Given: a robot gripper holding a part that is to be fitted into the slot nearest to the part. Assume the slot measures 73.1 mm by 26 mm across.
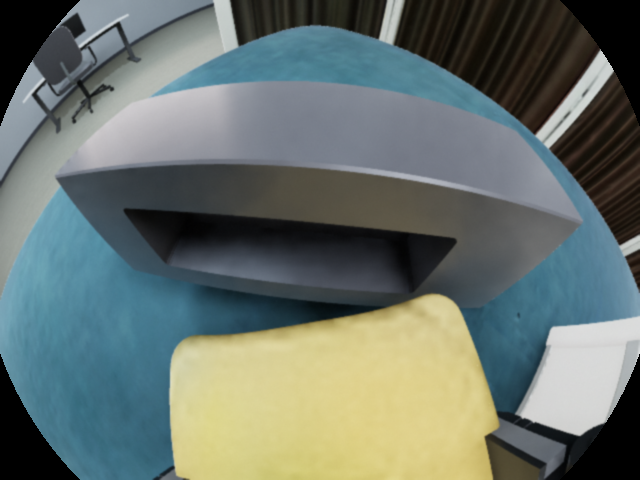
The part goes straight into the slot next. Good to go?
No. Swing the part's tail end 14° left and 7° to the far side, pivoting on its leading end. Twist it 9° clockwise, as seen from its tail end. Shift the part 12 mm left and 18 mm to the near side. Then guide it straight in.

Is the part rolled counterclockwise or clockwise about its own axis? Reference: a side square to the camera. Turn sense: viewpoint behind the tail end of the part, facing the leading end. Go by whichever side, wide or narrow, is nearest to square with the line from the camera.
Counterclockwise
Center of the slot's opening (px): (272, 257)
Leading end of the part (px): (311, 334)
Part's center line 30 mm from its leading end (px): (330, 444)
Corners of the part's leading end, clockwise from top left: (180, 334), (438, 286), (414, 321), (223, 356)
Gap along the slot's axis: 12 mm
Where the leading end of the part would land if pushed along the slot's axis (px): (315, 295)
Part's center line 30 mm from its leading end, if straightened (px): (299, 443)
